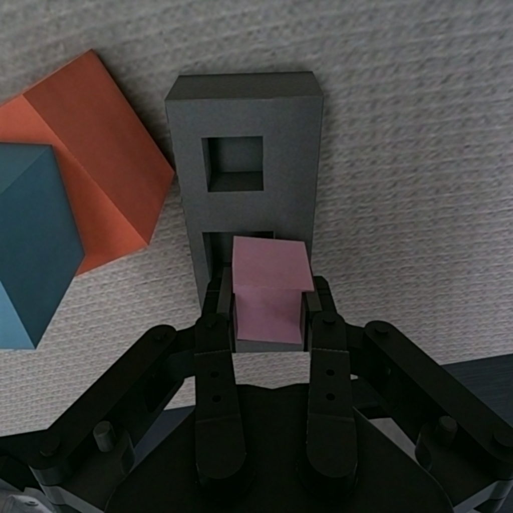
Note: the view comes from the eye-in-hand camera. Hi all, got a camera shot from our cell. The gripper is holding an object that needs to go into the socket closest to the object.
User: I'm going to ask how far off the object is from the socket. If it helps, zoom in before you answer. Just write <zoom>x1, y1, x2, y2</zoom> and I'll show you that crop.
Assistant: <zoom>140, 170, 380, 410</zoom>
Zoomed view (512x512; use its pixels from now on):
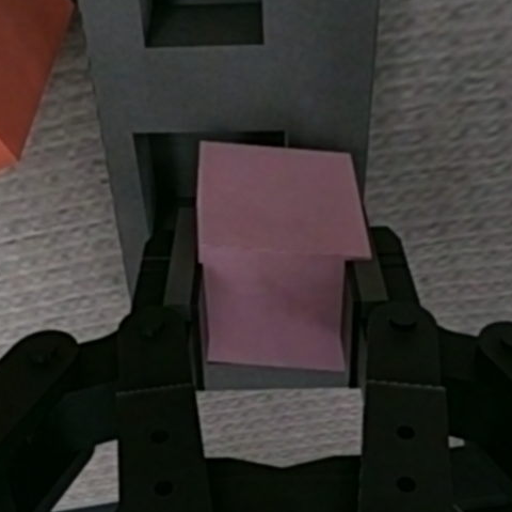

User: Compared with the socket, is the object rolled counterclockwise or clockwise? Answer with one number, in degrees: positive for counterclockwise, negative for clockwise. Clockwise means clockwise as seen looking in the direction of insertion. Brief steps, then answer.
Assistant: Across its leading end, its midline runs from x=196, y=201 to x=340, y=210
Matched to the socket, that would run from x=197, y=207 to x=341, y=204
So it's rolled about 7° clockwise
Answer: -7

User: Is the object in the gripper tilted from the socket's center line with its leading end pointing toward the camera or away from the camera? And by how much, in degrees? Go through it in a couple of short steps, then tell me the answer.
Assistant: Leading end at x=269, y=205
30 mm back along its center line: x=272, y=295
If it were straight, that would be at x=272, y=297
The difference has a component of 1.5 px toward the camera
At about 3.24 px/mm, that's 1.5 / 3.24 = 0.5 mm
Its back end leans asin(0.5 / 30) = 1° that way, so its leading end points away from the camera
Answer: 1° away

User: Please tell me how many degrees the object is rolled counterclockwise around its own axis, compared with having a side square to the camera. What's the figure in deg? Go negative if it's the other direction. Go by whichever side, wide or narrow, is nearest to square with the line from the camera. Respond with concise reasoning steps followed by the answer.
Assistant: Across its leading end, its midline runs from x=196, y=201 to x=340, y=210
Square to the camera, that would run from x=197, y=208 to x=341, y=203
So it's rolled about 7° clockwise
Answer: -7

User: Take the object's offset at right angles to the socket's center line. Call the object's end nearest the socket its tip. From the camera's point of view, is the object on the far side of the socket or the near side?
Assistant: The near side

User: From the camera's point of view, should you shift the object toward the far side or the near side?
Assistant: The far side

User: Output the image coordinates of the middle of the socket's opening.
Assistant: x=214, y=191

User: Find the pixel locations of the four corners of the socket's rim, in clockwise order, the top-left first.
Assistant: x=132, y=132, x=288, y=128, x=288, y=244, x=149, y=248

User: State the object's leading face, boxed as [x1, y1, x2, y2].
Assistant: [193, 140, 352, 263]

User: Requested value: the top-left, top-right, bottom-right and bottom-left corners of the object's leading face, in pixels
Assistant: x=200, y=140, x=352, y=151, x=329, y=263, x=193, y=255

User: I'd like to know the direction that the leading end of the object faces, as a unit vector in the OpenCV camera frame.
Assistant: [0.00, -0.62, 0.79]

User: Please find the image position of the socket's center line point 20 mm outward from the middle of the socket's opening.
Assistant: x=212, y=246

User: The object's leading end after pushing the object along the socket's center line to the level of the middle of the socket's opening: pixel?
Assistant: x=268, y=185
